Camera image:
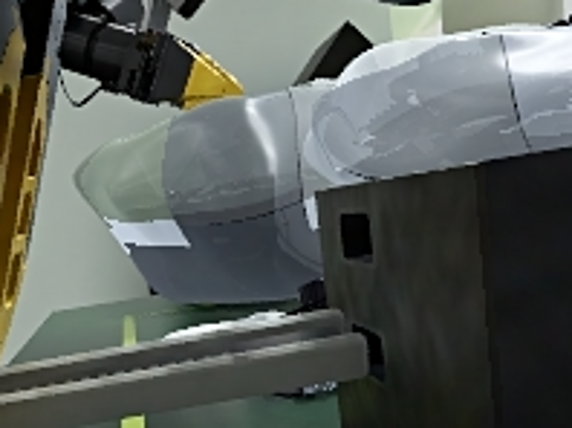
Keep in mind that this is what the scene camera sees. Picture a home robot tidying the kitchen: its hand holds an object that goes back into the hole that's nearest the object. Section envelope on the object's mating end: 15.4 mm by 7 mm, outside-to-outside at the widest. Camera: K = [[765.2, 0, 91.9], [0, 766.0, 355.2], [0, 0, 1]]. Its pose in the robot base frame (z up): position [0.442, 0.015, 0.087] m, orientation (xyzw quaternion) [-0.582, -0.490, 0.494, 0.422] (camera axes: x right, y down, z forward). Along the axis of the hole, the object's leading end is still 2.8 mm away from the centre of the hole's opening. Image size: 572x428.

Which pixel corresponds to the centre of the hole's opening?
(367,351)

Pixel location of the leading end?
(355,340)

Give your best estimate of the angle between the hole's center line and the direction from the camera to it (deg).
74

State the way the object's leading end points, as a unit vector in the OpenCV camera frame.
[0.98, -0.18, -0.08]

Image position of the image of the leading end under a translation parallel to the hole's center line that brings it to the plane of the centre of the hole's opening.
(373,337)

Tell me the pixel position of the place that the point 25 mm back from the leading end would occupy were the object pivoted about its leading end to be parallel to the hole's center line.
(197,364)

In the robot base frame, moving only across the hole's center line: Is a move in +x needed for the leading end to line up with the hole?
no

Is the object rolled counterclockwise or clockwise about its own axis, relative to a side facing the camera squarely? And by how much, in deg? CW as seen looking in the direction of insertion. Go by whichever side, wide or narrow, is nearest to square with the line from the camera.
24 deg clockwise

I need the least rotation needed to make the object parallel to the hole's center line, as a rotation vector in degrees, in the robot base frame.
[-2, 0, 1]

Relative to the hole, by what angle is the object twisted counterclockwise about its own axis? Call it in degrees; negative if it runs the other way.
-12

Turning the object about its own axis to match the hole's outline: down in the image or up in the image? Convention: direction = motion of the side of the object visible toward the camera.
up

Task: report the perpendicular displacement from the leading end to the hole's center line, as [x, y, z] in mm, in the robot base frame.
[-3.9, 0.3, -3.0]

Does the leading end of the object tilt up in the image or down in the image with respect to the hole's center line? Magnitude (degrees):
1 deg up

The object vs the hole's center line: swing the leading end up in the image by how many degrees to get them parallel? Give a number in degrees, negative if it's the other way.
-1

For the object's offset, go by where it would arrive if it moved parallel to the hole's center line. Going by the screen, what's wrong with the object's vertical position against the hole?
It's high

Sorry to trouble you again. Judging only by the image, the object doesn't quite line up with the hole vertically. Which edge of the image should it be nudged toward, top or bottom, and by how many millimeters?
Bottom, 2 mm
